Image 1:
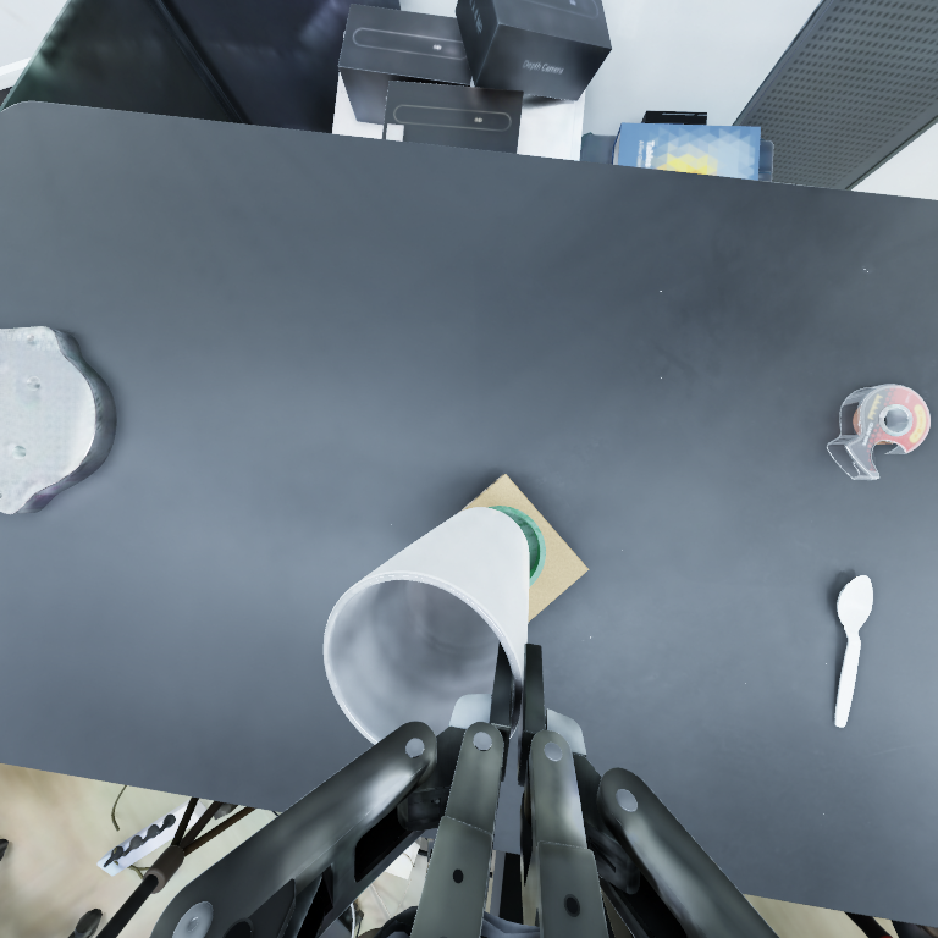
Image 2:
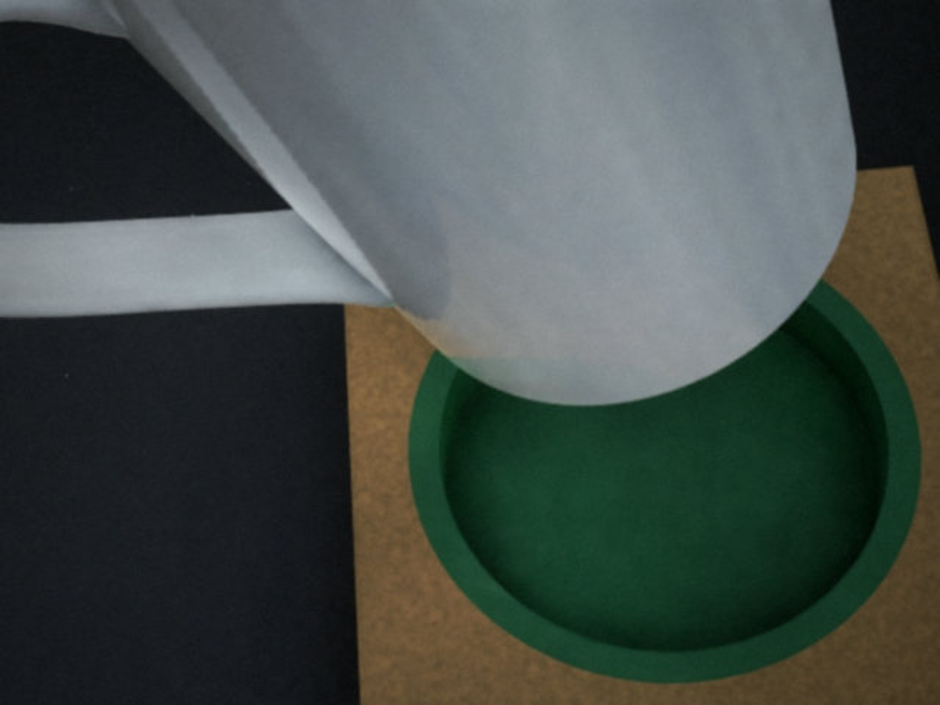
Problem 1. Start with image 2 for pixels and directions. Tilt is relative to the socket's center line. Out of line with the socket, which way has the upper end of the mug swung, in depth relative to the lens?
Toward the lens

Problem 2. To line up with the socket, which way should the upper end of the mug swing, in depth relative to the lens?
Away from the lens

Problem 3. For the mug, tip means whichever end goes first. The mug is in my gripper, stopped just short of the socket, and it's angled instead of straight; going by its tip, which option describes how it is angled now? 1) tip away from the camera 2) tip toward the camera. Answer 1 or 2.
1

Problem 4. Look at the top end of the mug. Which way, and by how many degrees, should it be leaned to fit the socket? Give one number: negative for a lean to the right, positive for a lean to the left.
-16.6°

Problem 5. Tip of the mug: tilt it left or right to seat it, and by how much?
Left by 16.6°

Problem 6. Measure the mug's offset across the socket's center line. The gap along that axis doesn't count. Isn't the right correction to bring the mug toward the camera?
Yes

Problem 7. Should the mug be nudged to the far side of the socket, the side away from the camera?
No

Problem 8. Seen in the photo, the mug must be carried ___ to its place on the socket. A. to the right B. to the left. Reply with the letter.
A

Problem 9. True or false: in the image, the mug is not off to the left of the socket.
False
